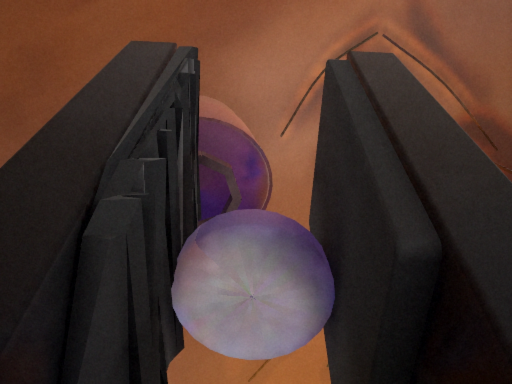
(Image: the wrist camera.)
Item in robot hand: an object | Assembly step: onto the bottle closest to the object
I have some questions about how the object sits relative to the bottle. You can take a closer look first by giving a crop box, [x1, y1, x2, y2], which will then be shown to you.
[70, 94, 360, 384]
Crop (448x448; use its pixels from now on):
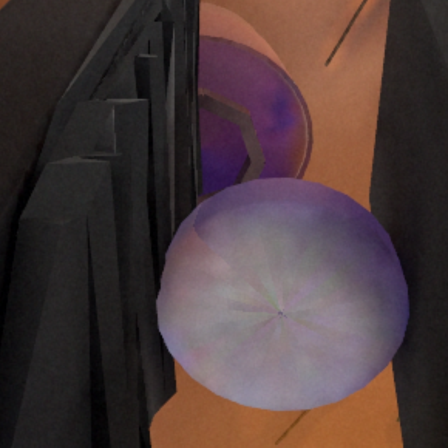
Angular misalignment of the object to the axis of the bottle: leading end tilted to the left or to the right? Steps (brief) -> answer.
Leading end at x=283, y=273
10 mm back along its center line: x=282, y=330
If it were straight, that would be at x=298, y=334
The difference has a component of 15.9 px to the left
At about 15.28 px/mm, that's 15.9 / 15.28 = 1.0 mm
Its rear end leans asin(1.0 / 10) = 6° that way, so its leading end points to the right
So: Right
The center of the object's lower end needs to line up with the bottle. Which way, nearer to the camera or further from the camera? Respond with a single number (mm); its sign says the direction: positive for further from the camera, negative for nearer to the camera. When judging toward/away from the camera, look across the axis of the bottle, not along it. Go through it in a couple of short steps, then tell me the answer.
Leading end at x=283, y=273, bottle at x=199, y=159
Gap along the axis ≈ 23.2 mm
Pushed straight on, it lands at x=259, y=183
Its miss has a component of 32.4 px further from the camera
Scale that way ≈ 9.3 px/mm
Offset = 32.4 / 9.3 = 3.5 mm
So: -3.5
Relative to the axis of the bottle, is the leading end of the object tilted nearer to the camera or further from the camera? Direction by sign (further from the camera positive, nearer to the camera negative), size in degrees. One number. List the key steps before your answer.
If it were straight, the object would be seen about 24° from end-on
It's seen about 22° from end-on
Its rear end leans 24 - 22 = 2° nearer to the camera, so its leading end points further from the camera
So: 2
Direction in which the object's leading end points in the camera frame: [0.00, -0.23, 0.97]
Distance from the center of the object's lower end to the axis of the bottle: 6.8 mm
